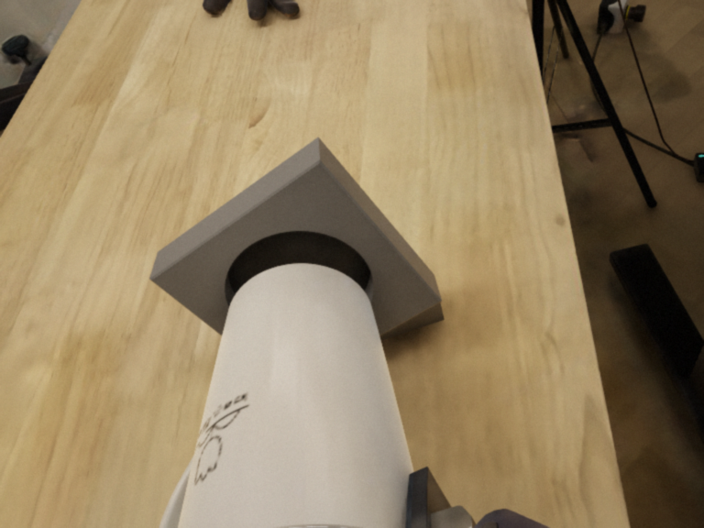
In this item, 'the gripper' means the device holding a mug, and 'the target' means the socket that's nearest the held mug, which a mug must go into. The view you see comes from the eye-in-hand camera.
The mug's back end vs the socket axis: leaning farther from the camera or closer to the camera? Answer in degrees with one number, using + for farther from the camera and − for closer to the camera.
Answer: 0

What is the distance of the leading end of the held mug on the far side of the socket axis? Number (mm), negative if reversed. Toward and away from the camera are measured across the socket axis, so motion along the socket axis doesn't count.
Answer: 7.9

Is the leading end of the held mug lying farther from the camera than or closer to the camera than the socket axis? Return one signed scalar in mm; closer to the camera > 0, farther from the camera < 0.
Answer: -7.9
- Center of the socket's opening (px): (300, 292)
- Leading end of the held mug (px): (301, 316)
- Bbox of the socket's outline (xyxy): [224, 231, 373, 344]
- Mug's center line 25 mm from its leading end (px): (301, 354)
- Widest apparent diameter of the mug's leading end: 139 px
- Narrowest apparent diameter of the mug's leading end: 102 px
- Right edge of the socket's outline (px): (373, 291)
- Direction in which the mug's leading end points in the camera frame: [-0.08, -0.61, 0.79]
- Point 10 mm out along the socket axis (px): (300, 306)
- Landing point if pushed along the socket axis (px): (300, 304)
